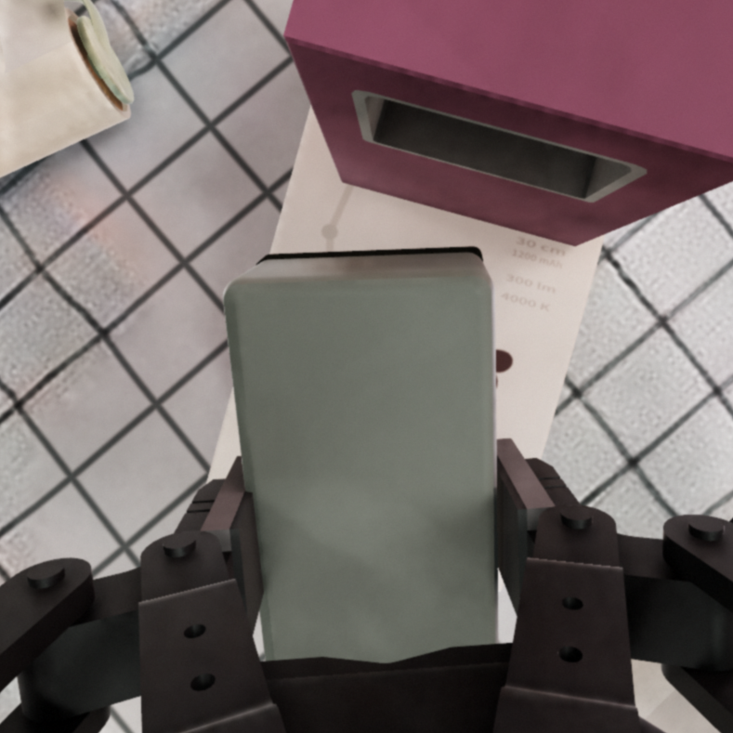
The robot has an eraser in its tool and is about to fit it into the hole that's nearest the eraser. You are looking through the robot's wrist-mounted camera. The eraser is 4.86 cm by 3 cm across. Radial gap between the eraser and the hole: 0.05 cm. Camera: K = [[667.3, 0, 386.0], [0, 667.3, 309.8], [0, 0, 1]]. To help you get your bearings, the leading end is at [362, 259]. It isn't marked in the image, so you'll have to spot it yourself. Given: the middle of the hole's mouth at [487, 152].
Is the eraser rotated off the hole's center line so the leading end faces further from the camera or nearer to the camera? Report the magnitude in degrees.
nearer, 17°

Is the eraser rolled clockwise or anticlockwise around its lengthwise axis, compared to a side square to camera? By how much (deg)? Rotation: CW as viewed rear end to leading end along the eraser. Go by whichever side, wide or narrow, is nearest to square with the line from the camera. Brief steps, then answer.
Across its leading end, its midline runs from [244, 264] to [484, 255]
Square to the camera, that would run from [241, 267] to [482, 252]
So it's rolled about 7° anticlockwise
=> anticlockwise, 7°

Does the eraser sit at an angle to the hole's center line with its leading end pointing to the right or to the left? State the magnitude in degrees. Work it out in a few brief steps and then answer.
Leading end at [362, 259]
50 mm back along its center line: [377, 491]
If it were straight, that would be at [292, 509]
The difference has a component of 75.2 px to the right
At about 4.94 px/mm, that's 75.2 / 4.94 = 15.2 mm
Its rear end leans asin(15.2 / 50) = 18° that way, so its leading end points to the left
=> left, 18°

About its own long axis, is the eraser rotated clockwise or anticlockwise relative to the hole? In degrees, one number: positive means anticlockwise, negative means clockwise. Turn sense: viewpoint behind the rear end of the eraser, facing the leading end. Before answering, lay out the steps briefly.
Across its leading end, its midline runs from [244, 264] to [484, 255]
Matched to the hole, that would run from [243, 264] to [484, 254]
So it's rolled about 2° anticlockwise
=> 2

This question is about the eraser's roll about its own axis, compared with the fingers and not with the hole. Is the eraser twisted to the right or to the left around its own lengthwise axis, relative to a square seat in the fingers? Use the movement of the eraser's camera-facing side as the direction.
left

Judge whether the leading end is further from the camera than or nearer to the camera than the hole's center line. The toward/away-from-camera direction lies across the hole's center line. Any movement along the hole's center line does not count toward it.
nearer
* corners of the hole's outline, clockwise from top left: [363, 93], [636, 167], [586, 199], [370, 140]
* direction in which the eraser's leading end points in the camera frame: [-0.05, -0.97, -0.26]
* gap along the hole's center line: 27.4 mm
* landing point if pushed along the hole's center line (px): [400, 123]
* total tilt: 24°
